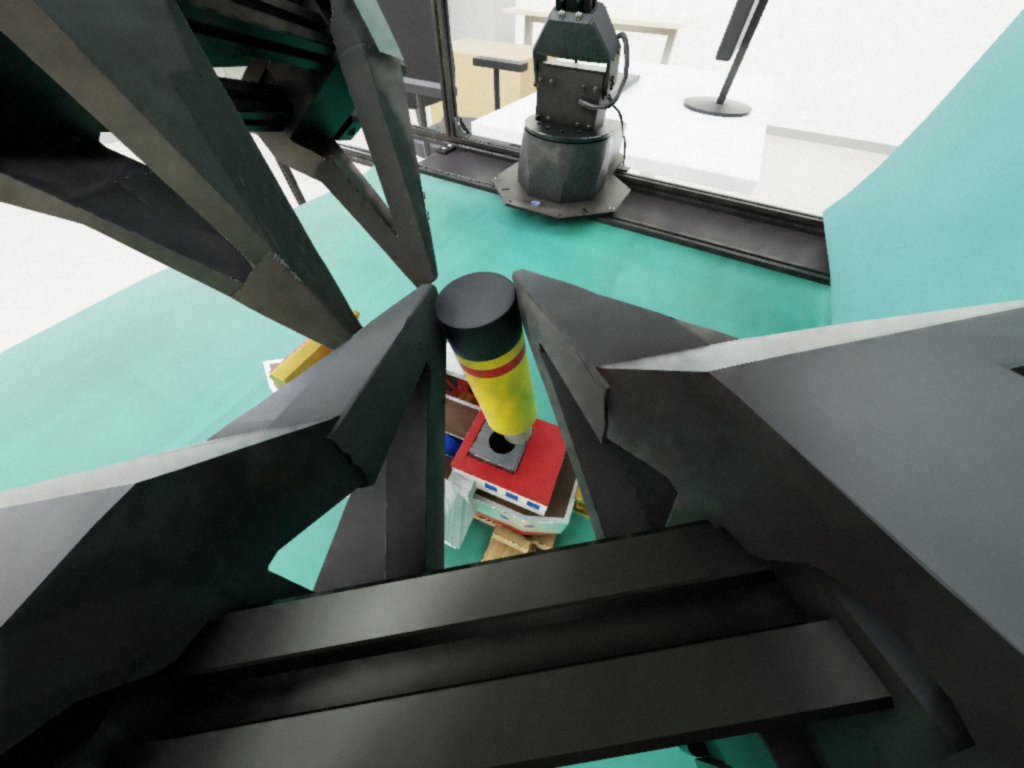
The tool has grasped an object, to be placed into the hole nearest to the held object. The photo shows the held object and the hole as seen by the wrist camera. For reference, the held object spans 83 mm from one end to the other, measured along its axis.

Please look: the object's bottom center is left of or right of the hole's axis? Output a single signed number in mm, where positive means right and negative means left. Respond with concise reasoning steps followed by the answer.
Bottom at [518, 433], hole at [502, 441]
Gap along the axis ≈ 19.8 mm
Pushed straight in, it lands at [516, 450]
Its miss has a component of 14.8 px right
Scale that way ≈ 1.86 px/mm
Offset = 14.8 / 1.86 = 8.0 mm
So: +8.0

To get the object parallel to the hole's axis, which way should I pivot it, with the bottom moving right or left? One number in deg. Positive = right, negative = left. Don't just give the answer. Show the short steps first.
Bottom at [518, 433]
50 mm back along its center line: [498, 372]
If it were straight, that would be at [524, 367]
The difference has a component of 25.9 px left
At about 2.86 px/mm, that's 25.9 / 2.86 = 9.1 mm
Its top leans asin(9.1 / 50) = 10° that way, so its bottom points right
So: -10

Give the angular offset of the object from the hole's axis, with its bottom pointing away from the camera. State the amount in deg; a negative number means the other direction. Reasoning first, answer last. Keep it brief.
Bottom at [518, 433]
50 mm back along its center line: [498, 372]
If it were straight, that would be at [524, 367]
The difference has a component of 4.2 px towards the camera
At about 2.23 px/mm, that's 4.2 / 2.23 = 1.9 mm
Its top leans asin(1.9 / 50) = 2° that way, so its bottom points away from the camera
So: +2

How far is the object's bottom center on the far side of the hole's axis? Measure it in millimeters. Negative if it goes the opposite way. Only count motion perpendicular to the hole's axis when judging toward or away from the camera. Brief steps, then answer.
Bottom at [518, 433], hole at [502, 441]
Gap along the axis ≈ 19.8 mm
Pushed straight in, it lands at [516, 450]
Its miss has a component of 8.3 px towards the camera
Scale that way ≈ 1.72 px/mm
Offset = 8.3 / 1.72 = 4.8 mm
So: -4.8

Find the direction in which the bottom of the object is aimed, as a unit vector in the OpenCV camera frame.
[0.16, 0.56, 0.82]

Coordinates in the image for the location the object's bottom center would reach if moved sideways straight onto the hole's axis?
[502, 423]
